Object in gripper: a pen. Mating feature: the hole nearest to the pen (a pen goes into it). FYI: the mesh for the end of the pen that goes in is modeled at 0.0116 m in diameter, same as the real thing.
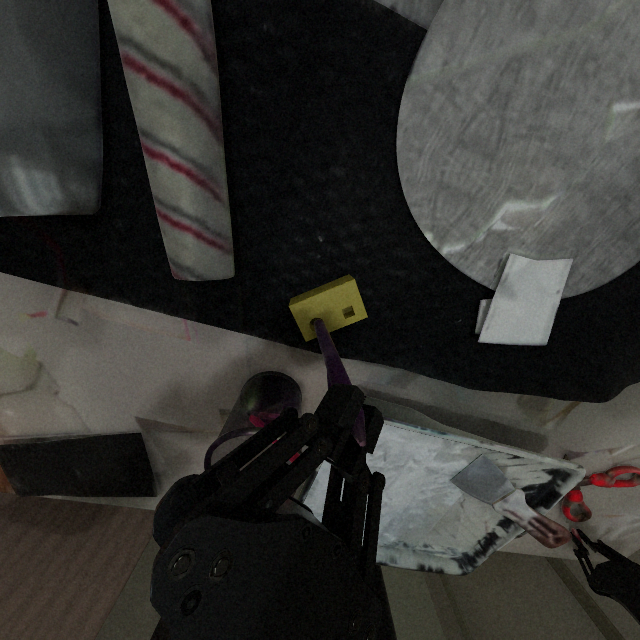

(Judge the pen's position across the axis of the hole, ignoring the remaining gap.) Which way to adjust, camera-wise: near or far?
Far.
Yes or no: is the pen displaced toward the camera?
Yes
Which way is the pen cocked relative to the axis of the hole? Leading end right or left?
Left
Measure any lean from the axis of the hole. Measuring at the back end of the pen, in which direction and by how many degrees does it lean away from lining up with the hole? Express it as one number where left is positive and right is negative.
-4°
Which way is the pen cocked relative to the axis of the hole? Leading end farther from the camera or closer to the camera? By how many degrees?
0°
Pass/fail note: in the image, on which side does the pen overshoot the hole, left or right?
Right
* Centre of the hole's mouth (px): [317, 324]
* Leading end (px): [318, 323]
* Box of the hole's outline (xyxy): [309, 317, 324, 332]
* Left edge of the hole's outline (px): [309, 325]
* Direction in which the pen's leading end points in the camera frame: [-0.12, -0.34, 0.93]
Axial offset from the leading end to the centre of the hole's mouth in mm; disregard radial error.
Unclear at this size: about 0 to 12 mm. A closer look would settle it.
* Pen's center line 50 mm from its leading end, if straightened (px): [321, 345]
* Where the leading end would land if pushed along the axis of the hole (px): [318, 322]
